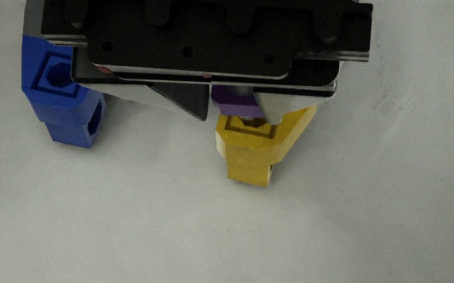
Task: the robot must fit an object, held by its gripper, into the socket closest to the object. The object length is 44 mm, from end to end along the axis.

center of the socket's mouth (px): (254, 113)
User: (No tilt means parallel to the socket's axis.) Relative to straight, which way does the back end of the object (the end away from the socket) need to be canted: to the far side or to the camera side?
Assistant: Far side
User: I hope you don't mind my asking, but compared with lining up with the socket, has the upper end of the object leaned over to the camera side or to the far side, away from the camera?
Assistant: Camera side
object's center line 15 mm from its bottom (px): (246, 99)
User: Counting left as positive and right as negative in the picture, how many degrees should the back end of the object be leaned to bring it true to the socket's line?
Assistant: -3.5°
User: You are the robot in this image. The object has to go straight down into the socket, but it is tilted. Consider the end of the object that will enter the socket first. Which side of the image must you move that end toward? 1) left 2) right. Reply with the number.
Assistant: 1
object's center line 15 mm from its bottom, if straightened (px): (248, 94)
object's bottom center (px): (248, 114)
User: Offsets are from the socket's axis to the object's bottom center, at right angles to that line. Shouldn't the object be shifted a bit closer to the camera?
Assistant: No
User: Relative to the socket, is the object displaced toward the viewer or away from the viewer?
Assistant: Toward the viewer
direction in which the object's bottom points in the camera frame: [0.09, 0.35, 0.93]
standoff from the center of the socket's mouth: 7.3 mm
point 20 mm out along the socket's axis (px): (254, 86)
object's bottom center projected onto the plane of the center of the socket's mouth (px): (248, 123)
